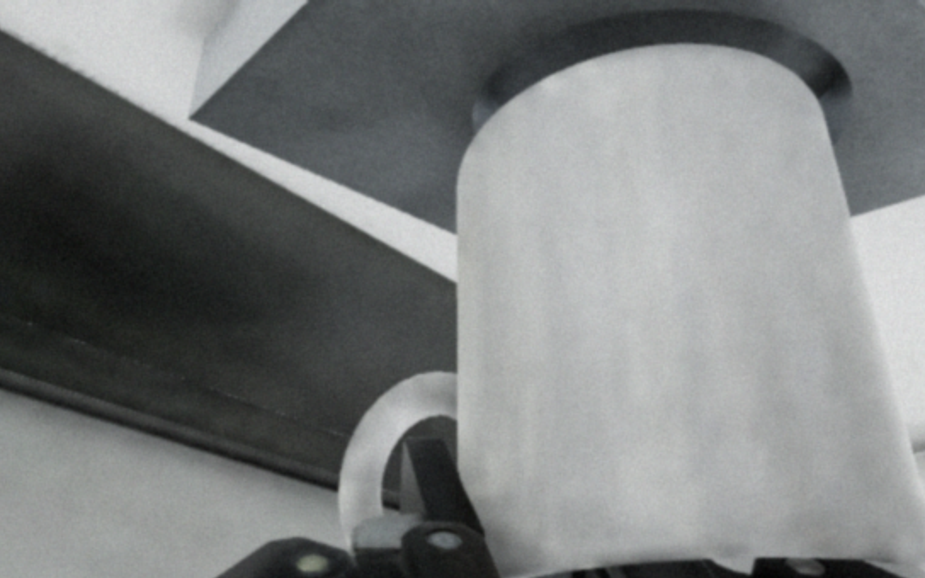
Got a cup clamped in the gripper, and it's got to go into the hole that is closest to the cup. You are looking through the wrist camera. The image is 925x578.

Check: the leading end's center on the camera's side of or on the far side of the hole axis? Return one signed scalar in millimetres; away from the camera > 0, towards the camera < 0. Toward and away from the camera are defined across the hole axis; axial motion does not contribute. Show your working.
Leading end at (628, 152), hole at (650, 126)
Gap along the axis ≈ 8.2 mm
Pushed straight in, it lands at (631, 112)
Its miss has a component of 14.0 px towards the camera
Scale that way ≈ 2.93 px/mm
Offset = 14.0 / 2.93 = 4.8 mm
Final answer: -4.8
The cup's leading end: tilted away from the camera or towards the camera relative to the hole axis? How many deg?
Away, 4 degrees
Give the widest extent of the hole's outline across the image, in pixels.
382 px
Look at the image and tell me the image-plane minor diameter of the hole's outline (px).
198 px
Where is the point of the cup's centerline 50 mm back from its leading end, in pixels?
(659, 405)
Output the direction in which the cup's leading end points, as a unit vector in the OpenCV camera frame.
[0.01, -0.94, 0.35]
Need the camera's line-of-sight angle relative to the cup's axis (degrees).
56 degrees
